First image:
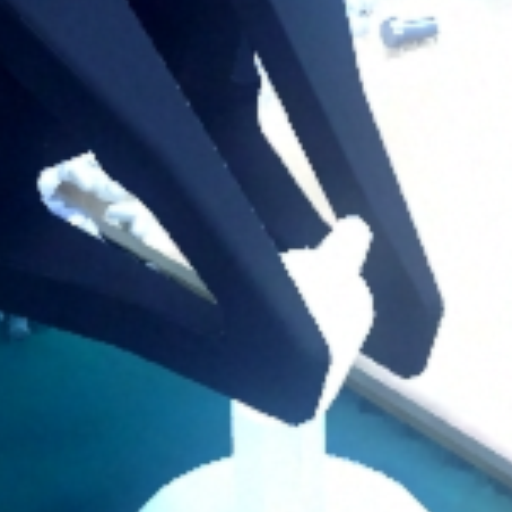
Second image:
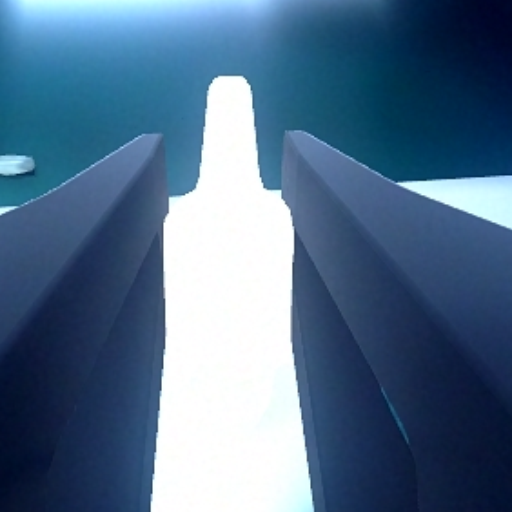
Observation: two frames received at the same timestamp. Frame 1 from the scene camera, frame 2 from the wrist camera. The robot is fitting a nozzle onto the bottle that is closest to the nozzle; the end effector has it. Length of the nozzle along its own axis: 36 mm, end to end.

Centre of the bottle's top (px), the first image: [278, 398]
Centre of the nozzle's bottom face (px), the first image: [277, 370]
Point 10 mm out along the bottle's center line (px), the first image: [276, 336]
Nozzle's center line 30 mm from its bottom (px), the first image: [348, 254]
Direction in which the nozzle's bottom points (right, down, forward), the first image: [-0.31, 0.56, 0.76]
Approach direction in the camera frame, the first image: [0.02, 0.87, 0.49]
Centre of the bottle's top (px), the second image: [229, 354]
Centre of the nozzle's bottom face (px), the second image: [229, 341]
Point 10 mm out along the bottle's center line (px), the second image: [229, 323]
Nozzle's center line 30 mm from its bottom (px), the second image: [223, 130]
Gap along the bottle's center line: 4.5 mm
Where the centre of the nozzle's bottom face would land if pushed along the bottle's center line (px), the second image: [229, 354]
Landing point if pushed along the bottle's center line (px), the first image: [278, 398]
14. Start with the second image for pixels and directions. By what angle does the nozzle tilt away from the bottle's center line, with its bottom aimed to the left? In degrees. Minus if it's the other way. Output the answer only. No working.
-3
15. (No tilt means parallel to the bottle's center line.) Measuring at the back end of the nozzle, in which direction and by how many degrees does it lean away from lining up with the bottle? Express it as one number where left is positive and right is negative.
+3°
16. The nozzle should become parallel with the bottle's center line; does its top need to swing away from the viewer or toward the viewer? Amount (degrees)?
Toward, 31°
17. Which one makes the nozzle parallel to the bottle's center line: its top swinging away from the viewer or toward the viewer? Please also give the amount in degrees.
Toward, 31°
